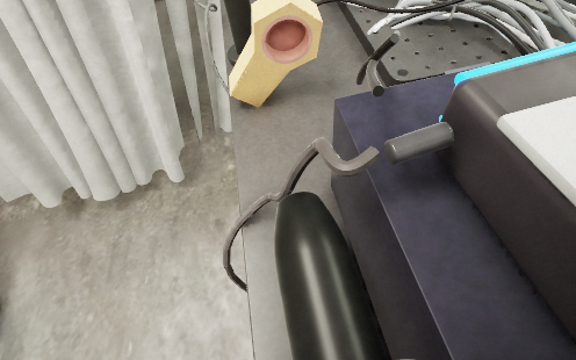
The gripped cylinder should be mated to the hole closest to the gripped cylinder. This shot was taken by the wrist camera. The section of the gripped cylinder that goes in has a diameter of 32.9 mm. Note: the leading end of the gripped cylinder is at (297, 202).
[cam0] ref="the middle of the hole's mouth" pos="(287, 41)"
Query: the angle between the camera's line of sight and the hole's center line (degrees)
32°

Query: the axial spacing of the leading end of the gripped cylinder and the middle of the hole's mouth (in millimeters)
155 mm

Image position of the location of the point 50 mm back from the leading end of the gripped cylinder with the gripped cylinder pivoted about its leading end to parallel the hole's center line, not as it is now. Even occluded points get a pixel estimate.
(313, 290)

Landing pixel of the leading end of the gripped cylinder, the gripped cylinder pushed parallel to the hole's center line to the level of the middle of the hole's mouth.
(271, 48)

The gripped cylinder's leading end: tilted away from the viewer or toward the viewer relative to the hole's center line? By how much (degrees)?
away, 1°

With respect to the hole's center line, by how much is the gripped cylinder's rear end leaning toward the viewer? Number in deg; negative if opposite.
1

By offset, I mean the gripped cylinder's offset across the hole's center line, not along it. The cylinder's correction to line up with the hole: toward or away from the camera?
Toward

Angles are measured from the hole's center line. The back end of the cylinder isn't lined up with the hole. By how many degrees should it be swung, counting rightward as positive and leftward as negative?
-4°

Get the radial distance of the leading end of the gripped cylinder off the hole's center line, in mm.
15 mm
